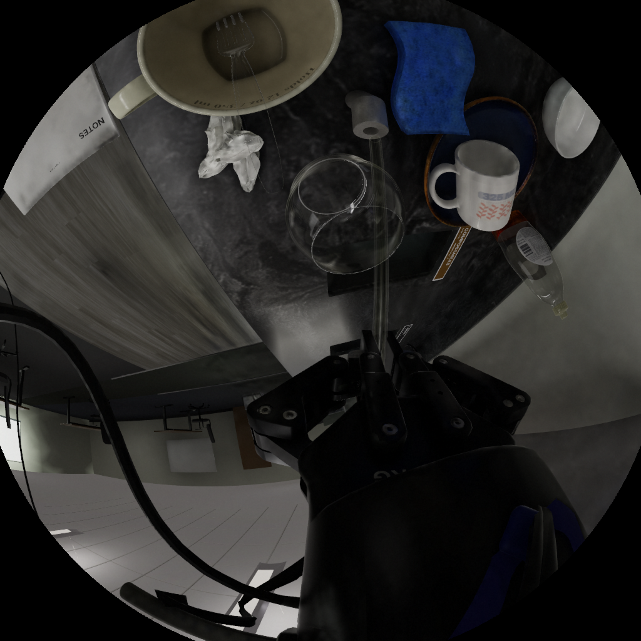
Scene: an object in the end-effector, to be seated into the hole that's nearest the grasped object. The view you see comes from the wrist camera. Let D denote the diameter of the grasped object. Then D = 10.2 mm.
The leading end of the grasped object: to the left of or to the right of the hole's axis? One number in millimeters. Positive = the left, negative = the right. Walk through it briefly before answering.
Leading end at [375, 139], hole at [370, 131]
Gap along the axis ≈ 10.1 mm
Pushed straight in, it lands at [374, 129]
Its miss has a component of 3.3 px to the right
Scale that way ≈ 1.17 px/mm
Offset = 3.3 / 1.17 = 2.8 mm
So: -2.8
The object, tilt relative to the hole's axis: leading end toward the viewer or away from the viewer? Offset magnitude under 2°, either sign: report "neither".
away
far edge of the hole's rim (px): [371, 134]
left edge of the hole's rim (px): [363, 131]
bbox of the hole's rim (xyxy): [362, 127, 378, 134]
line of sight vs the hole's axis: 57°
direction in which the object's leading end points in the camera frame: [0.03, -1.00, -0.02]
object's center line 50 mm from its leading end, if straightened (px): [378, 191]
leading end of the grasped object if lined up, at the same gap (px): [371, 140]
